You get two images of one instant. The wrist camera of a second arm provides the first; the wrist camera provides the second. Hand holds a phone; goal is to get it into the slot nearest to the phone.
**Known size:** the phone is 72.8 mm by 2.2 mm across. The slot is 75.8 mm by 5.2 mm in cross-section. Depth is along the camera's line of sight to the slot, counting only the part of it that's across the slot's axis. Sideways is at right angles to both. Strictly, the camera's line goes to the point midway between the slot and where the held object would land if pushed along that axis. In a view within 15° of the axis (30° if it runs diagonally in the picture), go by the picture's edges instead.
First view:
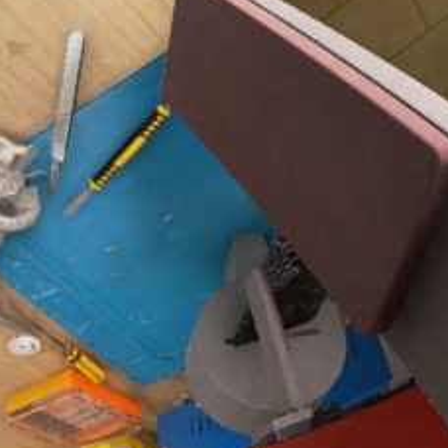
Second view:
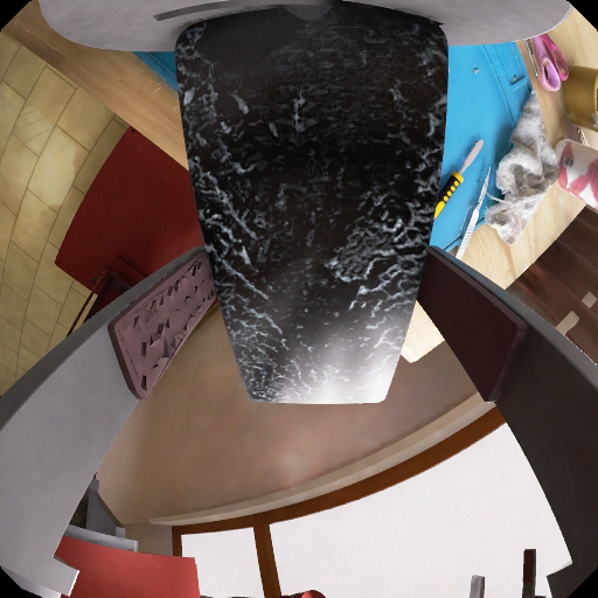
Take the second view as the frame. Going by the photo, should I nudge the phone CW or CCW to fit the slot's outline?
Nudge it 13° CW.
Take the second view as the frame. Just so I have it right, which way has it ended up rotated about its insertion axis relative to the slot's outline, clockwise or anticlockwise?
Anticlockwise
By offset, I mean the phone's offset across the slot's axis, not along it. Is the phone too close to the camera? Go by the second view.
No.
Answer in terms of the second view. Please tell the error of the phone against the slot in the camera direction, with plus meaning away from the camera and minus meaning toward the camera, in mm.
+2.0 mm
